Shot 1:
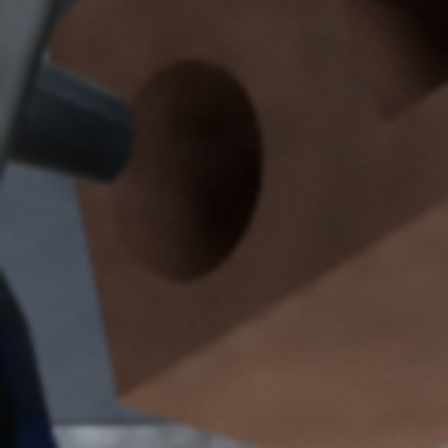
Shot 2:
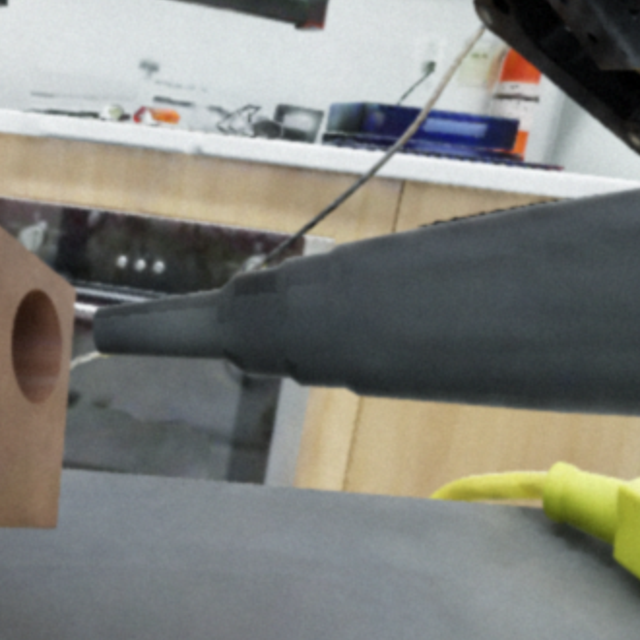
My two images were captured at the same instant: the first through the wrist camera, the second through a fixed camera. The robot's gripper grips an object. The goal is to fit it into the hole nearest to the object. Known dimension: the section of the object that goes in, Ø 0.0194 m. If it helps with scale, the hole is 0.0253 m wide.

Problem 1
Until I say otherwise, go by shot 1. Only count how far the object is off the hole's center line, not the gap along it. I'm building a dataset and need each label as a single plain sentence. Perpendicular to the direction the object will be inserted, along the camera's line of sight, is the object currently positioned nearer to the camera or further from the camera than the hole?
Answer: It is positioned nearer to the camera.
